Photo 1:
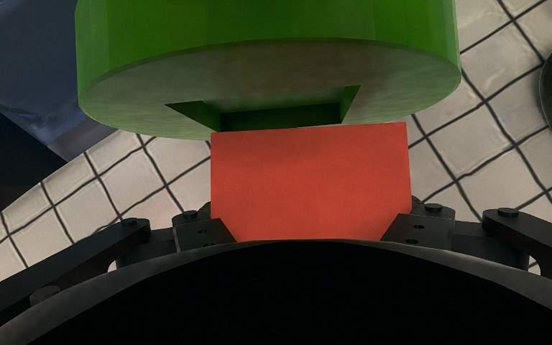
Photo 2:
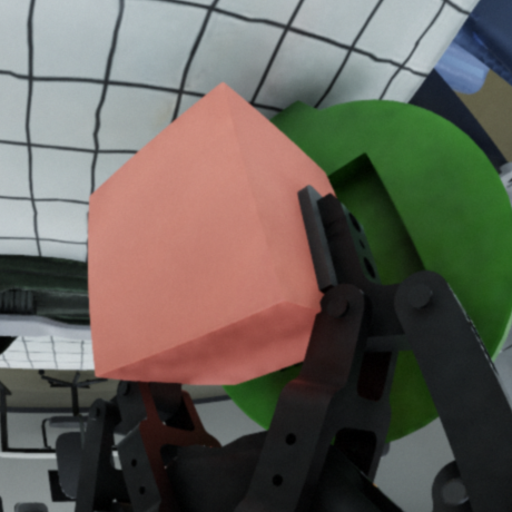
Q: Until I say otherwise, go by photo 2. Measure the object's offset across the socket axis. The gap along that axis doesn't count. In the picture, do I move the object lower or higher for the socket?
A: Move it higher in the picture.
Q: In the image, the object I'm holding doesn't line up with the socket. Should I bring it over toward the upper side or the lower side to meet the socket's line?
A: upper
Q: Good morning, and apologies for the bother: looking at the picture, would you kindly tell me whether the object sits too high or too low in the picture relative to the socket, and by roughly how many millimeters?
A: Too low, by 14 mm
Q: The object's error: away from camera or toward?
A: Away from the camera.
